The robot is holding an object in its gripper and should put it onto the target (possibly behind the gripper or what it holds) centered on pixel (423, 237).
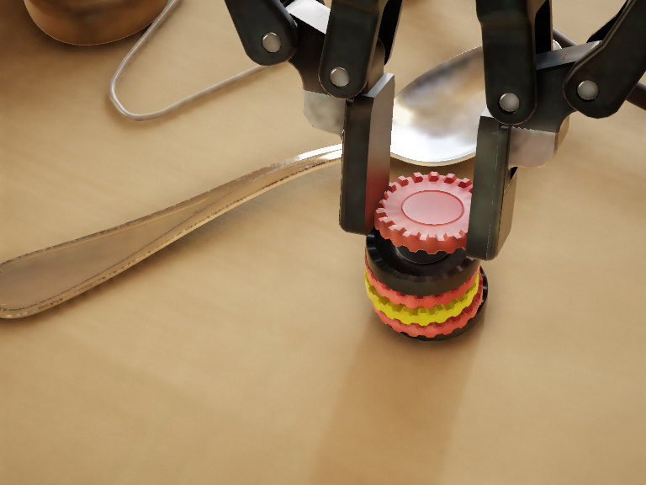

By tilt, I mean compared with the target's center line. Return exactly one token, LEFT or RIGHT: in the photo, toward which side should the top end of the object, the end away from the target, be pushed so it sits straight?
LEFT
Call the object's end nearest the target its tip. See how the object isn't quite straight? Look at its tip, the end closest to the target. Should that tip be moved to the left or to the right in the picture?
Right
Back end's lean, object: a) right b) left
a
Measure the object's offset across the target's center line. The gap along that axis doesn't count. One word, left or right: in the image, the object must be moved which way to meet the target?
left
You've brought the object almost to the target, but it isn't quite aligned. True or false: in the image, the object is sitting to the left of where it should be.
False
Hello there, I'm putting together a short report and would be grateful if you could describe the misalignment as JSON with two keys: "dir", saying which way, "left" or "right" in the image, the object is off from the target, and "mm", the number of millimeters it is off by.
{"dir": "right", "mm": 2.5}
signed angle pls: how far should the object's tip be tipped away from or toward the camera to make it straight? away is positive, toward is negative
+14°
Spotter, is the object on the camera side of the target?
Yes
